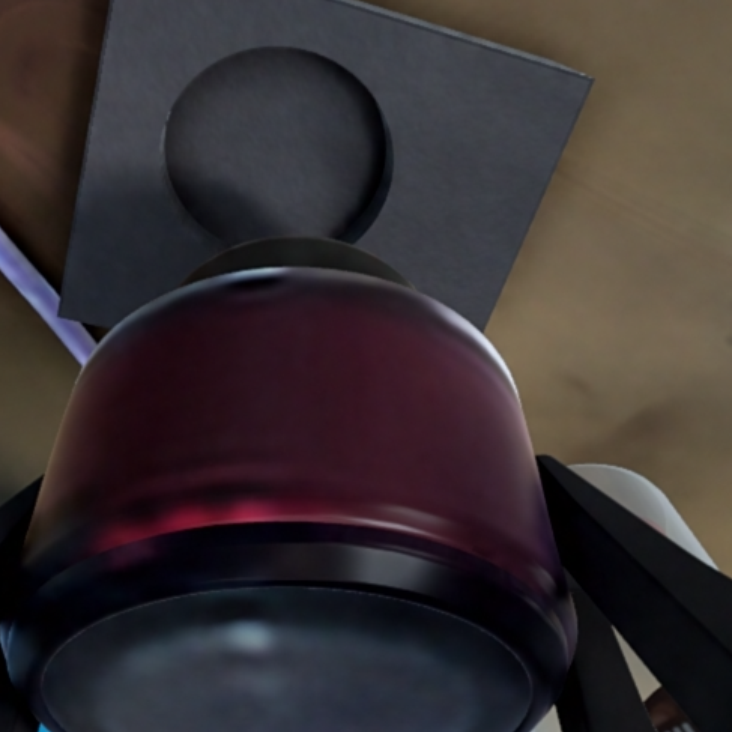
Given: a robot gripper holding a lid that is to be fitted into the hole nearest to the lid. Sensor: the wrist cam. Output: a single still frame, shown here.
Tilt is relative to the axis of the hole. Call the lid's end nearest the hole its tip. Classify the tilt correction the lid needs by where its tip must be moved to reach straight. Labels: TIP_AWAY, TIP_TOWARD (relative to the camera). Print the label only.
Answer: TIP_AWAY
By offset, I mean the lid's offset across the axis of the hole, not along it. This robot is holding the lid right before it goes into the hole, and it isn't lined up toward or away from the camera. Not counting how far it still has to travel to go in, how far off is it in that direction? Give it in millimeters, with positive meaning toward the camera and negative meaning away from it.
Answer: -20.5 mm
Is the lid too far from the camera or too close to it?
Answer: Too far from the camera, by 20.5 mm.
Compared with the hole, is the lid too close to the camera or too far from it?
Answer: Too far
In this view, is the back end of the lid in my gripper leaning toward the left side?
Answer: Yes
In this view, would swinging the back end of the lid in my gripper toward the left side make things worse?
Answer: Yes
